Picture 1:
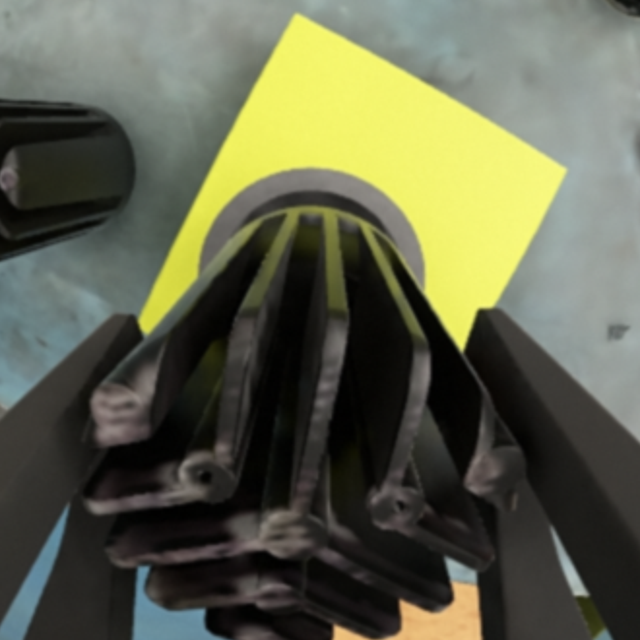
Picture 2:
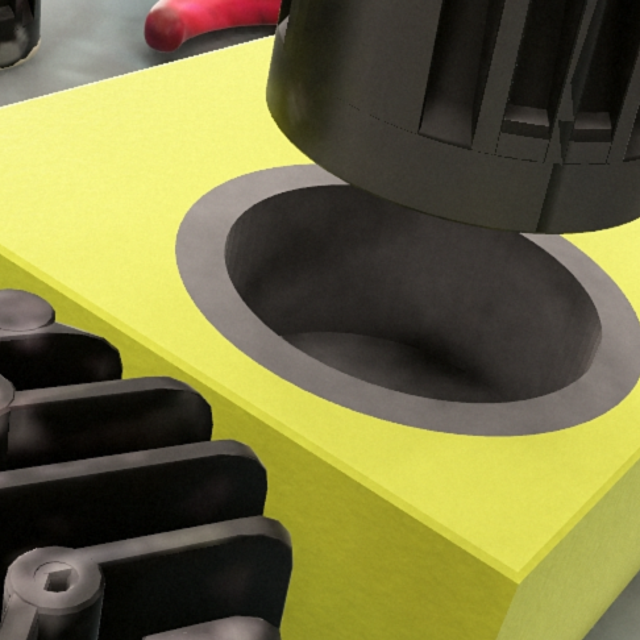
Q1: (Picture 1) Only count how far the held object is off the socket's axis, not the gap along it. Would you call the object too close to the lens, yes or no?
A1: No

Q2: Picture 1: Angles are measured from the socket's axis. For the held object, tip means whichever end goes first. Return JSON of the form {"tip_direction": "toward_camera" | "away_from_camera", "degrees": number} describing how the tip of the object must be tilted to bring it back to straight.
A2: {"tip_direction": "toward_camera", "degrees": 3}

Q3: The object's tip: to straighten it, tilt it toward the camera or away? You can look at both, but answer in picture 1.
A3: Toward, by 3°.
